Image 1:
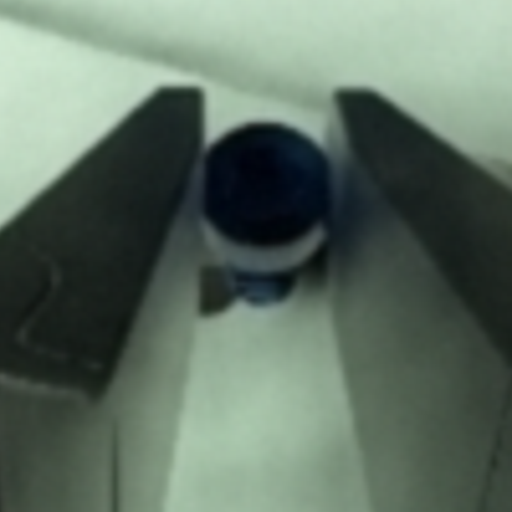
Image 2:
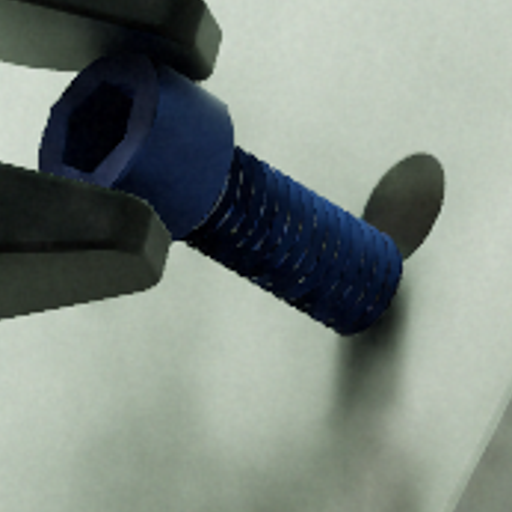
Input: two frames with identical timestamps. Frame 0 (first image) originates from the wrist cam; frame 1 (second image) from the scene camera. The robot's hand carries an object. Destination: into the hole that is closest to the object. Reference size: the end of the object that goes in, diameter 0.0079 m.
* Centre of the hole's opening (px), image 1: [205, 275]
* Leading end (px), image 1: [263, 272]
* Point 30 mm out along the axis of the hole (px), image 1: [190, 201]
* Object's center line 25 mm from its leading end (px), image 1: [264, 193]
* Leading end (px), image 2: [367, 287]
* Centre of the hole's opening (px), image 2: [400, 210]
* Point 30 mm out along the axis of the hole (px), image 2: [92, 37]
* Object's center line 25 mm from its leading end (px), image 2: [124, 143]
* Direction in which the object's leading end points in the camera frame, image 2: [0.70, 0.40, 0.60]
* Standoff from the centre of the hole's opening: 0.09 cm
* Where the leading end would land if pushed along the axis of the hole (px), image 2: [376, 292]
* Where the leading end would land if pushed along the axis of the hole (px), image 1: [263, 273]
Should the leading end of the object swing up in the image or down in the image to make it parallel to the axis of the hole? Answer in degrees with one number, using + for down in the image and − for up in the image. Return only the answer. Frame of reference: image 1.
-4
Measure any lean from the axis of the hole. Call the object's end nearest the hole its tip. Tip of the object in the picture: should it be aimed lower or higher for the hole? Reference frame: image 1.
higher
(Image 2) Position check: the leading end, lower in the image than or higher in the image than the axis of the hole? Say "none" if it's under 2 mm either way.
Lower
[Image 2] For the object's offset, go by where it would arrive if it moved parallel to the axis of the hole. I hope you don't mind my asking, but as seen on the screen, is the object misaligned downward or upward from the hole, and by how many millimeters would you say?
Downward, 6.0 mm
